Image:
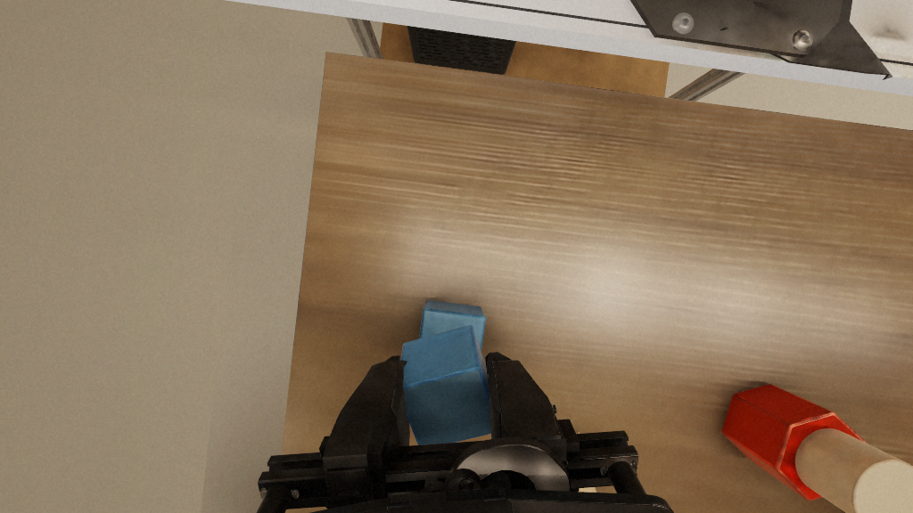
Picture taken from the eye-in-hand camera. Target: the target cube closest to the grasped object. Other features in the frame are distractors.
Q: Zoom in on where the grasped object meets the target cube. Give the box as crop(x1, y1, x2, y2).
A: crop(350, 270, 530, 450)
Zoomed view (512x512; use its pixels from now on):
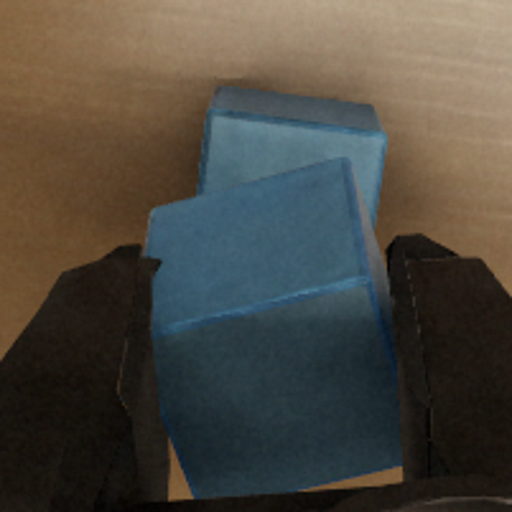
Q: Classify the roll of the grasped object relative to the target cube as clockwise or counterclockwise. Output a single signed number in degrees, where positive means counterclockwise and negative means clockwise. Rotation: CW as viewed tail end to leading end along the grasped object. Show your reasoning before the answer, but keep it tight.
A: Across its leading end, its midline runs from (176, 287) to (376, 236)
Matched to the target cube, that would run from (172, 252) to (378, 271)
So it's rolled about 23° counterclockwise
Answer: 23
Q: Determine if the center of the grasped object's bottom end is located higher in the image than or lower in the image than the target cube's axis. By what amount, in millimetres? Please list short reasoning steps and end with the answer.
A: Leading end at (276, 261), target cube at (286, 211)
Gap along the axis ≈ 30.6 mm
Pushed straight on, it lands at (276, 210)
Its miss has a component of 1.5 px up in the image
Scale that way ≈ 6.09 px/mm
Offset = 1.5 / 6.09 = 0.2 mm
Answer: 0.2 mm higher
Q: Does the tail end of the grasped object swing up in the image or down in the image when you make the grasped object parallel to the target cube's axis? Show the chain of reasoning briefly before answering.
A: Leading end at (276, 261)
20 mm back along its center line: (278, 355)
If it were straight, that would be at (275, 306)
The difference has a component of 52.6 px down in the image
At about 7.99 px/mm, that's 52.6 / 7.99 = 6.6 mm
Its tail end leans asin(6.6 / 20) = 19° that way, so its leading end points up in the image
Answer: Up
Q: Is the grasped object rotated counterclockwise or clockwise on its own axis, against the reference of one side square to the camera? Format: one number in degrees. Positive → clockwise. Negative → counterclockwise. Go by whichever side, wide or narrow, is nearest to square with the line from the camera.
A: -15
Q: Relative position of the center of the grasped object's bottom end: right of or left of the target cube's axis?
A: Left
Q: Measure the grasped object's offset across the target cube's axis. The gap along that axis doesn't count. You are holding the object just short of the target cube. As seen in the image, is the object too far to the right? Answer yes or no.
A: No
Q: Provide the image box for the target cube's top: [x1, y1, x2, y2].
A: [183, 107, 390, 315]
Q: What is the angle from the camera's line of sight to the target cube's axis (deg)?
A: 13
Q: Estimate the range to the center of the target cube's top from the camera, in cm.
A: 21.1 cm
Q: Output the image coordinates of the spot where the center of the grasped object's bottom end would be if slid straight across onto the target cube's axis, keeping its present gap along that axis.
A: (287, 263)
